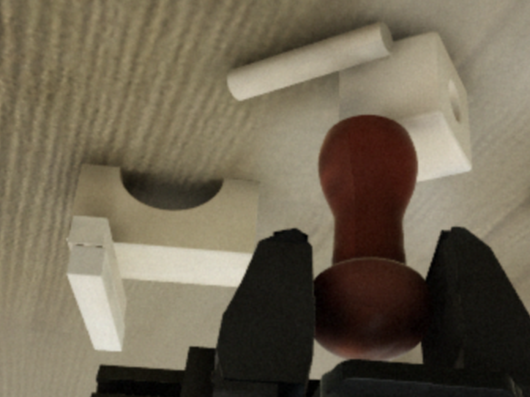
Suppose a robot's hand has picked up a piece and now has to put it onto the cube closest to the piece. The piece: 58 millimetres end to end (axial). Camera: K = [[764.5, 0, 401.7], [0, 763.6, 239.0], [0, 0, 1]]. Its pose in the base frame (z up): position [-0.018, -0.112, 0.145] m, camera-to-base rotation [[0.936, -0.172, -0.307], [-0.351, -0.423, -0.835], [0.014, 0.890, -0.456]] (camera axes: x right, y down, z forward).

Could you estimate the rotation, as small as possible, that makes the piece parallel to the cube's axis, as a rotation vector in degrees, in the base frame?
[7, -4, 0]
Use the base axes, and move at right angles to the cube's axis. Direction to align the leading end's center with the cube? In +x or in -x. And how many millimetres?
+x, 4 mm
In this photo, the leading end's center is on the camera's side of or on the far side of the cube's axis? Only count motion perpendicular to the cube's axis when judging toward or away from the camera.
Camera's side
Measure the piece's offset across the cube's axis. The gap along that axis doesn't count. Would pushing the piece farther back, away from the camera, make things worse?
No
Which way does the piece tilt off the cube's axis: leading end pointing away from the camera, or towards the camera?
Away
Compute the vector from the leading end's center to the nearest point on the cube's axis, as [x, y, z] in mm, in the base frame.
[4.1, -18.1, 0.0]
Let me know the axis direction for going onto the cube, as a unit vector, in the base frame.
[0.00, 0.00, -1.00]
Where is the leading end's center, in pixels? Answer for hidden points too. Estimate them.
[367, 144]
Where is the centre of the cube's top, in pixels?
[407, 156]
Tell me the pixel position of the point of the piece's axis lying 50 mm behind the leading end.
[369, 319]
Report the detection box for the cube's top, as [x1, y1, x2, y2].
[336, 114, 473, 192]
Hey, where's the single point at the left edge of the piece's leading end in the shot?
[322, 145]
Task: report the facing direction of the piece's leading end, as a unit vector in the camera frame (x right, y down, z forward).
[-0.03, -0.82, 0.58]
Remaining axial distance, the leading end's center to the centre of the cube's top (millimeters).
7 mm
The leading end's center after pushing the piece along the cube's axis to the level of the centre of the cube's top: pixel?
[368, 123]
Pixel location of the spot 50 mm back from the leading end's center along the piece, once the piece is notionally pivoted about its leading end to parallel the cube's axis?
[366, 332]
